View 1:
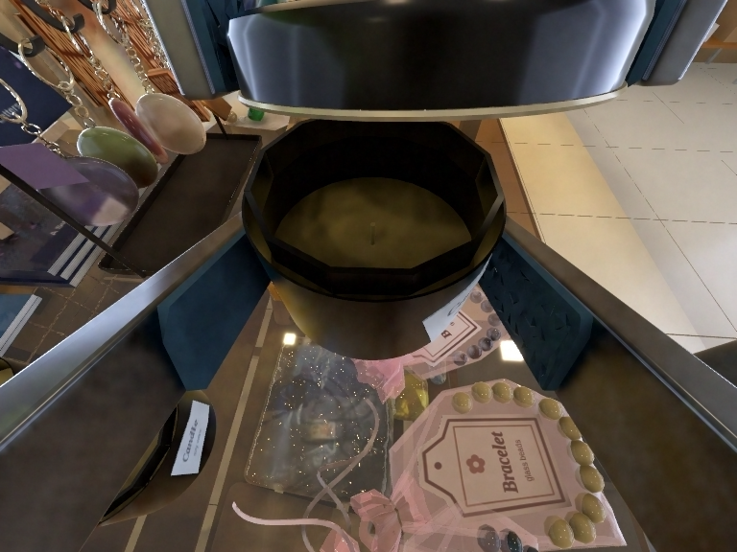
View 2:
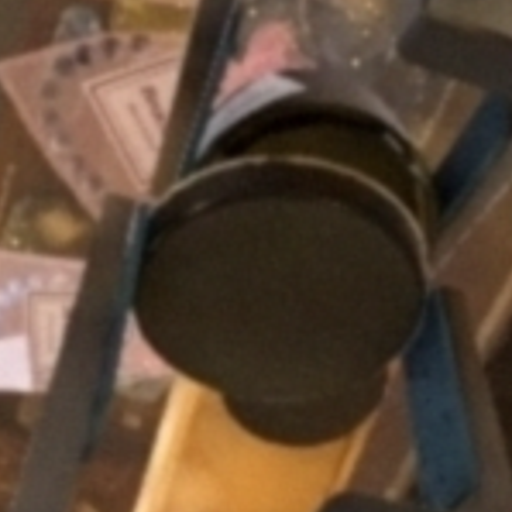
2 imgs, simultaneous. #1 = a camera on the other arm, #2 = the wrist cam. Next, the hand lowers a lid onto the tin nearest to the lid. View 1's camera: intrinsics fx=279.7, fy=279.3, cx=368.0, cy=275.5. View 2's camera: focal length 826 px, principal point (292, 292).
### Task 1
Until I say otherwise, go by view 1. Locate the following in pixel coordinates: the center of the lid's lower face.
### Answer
(416, 85)

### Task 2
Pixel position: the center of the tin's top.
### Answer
(373, 171)

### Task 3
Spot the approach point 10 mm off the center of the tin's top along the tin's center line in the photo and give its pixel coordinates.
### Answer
(374, 129)

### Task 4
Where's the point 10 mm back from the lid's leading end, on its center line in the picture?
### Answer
(420, 16)

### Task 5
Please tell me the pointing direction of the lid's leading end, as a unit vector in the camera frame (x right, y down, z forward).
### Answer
[0.03, 0.77, 0.64]

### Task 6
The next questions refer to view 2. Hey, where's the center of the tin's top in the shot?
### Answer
(315, 236)

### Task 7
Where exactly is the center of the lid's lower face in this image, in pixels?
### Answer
(279, 278)

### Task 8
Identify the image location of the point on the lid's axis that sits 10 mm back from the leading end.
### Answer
(278, 309)

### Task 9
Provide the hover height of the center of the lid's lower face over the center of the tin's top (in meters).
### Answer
0.016 m

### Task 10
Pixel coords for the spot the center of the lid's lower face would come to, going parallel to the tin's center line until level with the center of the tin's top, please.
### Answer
(275, 250)

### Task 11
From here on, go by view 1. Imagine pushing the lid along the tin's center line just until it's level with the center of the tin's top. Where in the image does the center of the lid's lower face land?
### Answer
(406, 155)

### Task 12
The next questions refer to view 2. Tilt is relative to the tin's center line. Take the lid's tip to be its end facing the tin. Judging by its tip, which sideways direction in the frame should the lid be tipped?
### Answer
Left

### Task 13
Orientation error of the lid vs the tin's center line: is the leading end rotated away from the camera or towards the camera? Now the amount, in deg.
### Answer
Towards, 16°

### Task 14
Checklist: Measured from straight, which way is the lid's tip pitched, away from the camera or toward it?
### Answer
The tip is pitched 16° toward the camera.

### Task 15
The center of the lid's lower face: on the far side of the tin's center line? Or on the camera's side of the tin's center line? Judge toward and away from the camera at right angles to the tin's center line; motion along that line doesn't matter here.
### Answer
Far side
